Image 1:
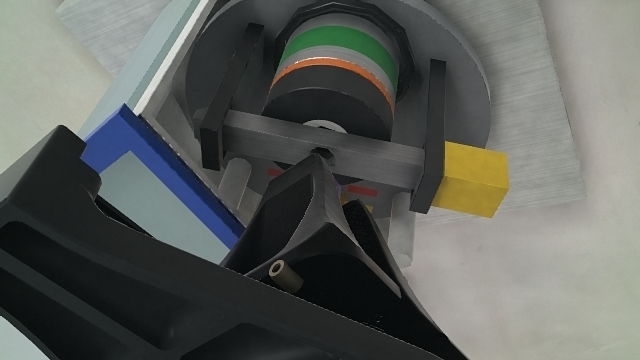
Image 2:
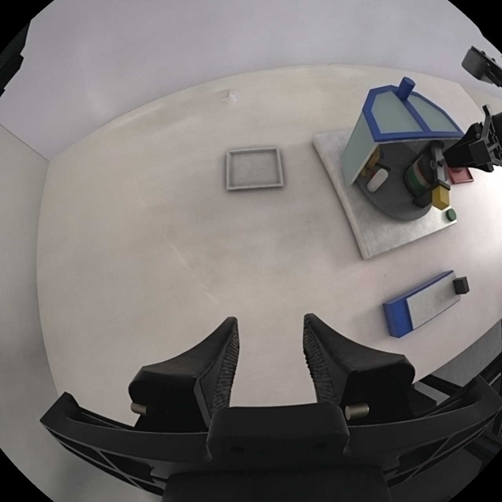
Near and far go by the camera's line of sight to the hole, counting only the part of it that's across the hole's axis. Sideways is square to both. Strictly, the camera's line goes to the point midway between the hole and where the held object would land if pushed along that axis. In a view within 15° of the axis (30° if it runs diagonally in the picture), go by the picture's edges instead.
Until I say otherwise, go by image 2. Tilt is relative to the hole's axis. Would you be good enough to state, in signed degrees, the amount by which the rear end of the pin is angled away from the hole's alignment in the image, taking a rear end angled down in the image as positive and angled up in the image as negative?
+8°
